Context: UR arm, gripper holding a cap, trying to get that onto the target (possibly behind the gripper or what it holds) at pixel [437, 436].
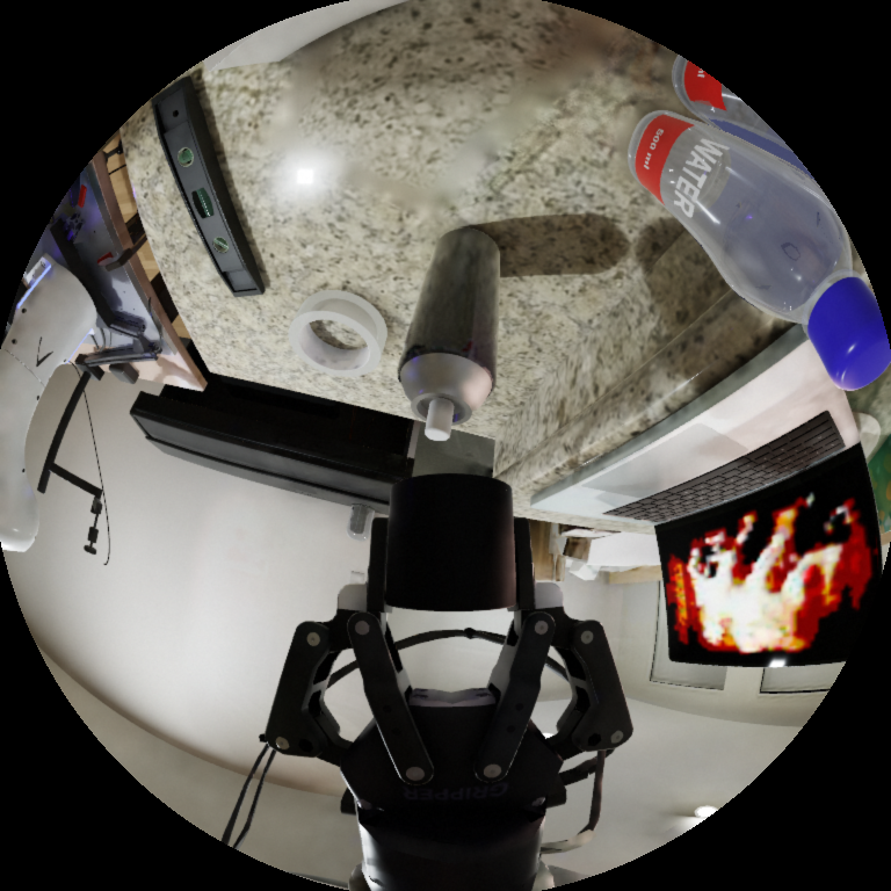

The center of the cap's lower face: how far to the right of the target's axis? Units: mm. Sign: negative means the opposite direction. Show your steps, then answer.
Leading end at x=451, y=493, target at x=437, y=436
Gap along the axis ≈ 26.8 mm
Pushed straight on, it lands at x=458, y=437
Its miss has a component of 21.3 px right
Scale that way ≈ 2.18 px/mm
Offset = 21.3 / 2.18 = 9.8 mm
Answer: 9.8
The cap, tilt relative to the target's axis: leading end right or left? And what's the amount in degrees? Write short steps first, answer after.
Leading end at x=451, y=493
30 mm back along its center line: x=450, y=564
If it were straight, that would be at x=442, y=563
The difference has a component of 8.5 px right
At about 2.5 px/mm, that's 8.5 / 2.5 = 3.4 mm
Its rear end leans asin(3.4 / 30) = 7° that way, so its leading end points left
Answer: left, 7 deg
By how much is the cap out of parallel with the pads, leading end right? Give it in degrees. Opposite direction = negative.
1
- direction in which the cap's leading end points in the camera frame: [0.02, -0.91, 0.42]
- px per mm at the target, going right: 2.2
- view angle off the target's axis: 64 deg
